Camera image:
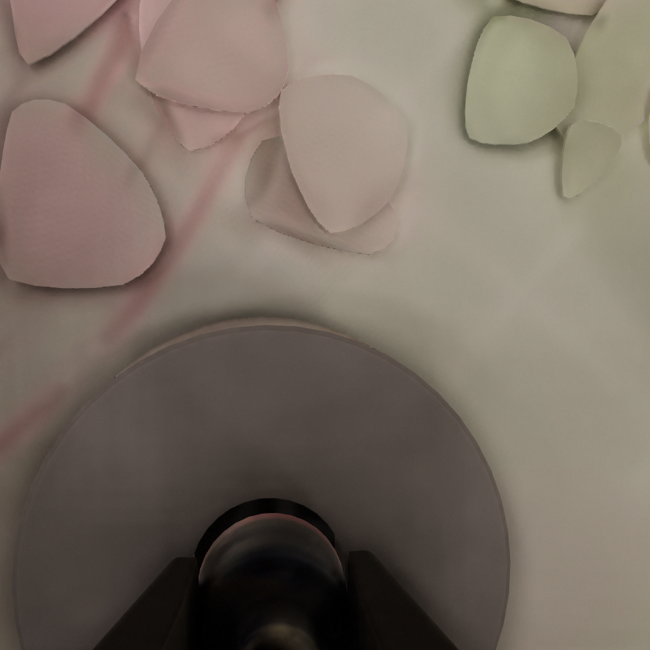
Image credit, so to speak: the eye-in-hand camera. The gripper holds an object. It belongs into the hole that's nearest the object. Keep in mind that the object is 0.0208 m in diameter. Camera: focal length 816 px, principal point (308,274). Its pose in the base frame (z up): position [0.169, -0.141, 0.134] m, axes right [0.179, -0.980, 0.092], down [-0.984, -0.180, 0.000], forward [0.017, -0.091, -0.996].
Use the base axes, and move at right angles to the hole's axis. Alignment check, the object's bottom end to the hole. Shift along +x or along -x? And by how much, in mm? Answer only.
+x, 0.2 mm

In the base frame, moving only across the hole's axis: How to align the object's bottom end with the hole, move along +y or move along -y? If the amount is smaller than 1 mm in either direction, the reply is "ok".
ok

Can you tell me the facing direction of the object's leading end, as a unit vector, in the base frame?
[-0.07, -0.04, -1.00]

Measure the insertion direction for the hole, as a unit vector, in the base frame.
[0.00, 0.00, -1.00]

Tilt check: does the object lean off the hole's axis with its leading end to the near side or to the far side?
far side

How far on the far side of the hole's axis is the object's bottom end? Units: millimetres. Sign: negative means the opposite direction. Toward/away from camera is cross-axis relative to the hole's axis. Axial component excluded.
0.3
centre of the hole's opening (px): (268,575)
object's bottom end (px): (271,586)
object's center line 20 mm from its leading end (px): (275,637)
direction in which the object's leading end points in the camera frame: [-0.07, 0.08, 0.99]
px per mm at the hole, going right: 6.8
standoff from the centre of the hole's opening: 3.6 mm
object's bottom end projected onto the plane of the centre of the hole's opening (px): (270,577)
